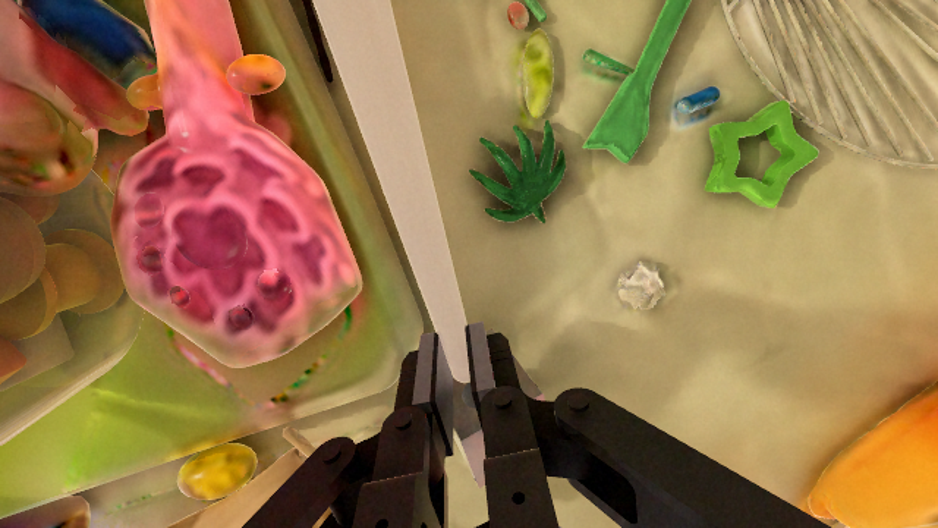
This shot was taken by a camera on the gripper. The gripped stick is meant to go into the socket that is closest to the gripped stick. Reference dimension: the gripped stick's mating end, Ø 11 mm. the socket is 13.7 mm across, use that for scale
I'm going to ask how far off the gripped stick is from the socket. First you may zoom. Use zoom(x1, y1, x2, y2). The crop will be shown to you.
zoom(400, 310, 550, 460)
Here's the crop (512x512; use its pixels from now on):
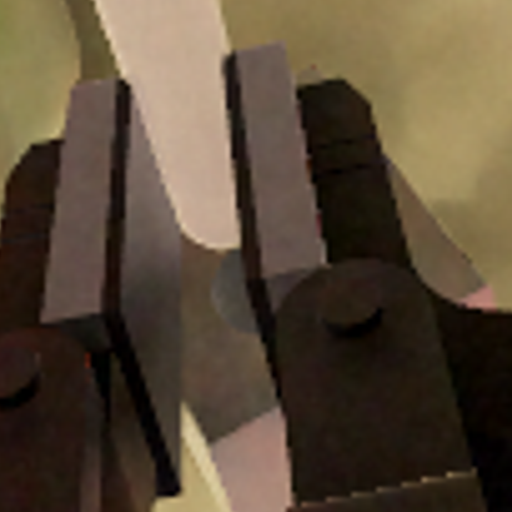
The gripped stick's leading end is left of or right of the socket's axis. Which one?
left
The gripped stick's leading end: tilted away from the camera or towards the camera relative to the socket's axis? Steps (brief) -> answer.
Leading end at (231, 236)
30 mm back along its center line: (163, 16)
If it were straight, that would be at (172, 54)
The difference has a component of 43.4 px away from the camera
At about 7.04 px/mm, that's 43.4 / 7.04 = 6.2 mm
Its tail end leans asin(6.2 / 30) = 12° that way, so its leading end points towards the camera
Final answer: towards
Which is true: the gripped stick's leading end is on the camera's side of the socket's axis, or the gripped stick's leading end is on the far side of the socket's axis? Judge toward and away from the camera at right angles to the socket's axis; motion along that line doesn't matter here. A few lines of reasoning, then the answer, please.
Leading end at (231, 236), socket at (268, 283)
Gap along the axis ≈ 13.3 mm
Pushed straight in, it lands at (253, 303)
Its miss has a component of 13.8 px towards the camera
Scale that way ≈ 7.28 px/mm
Offset = 13.8 / 7.28 = 1.9 mm
Final answer: camera's side
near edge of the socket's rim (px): (284, 332)
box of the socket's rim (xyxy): [212, 235, 325, 335]
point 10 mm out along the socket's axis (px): (252, 233)
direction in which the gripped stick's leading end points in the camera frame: [0.23, 0.87, 0.44]
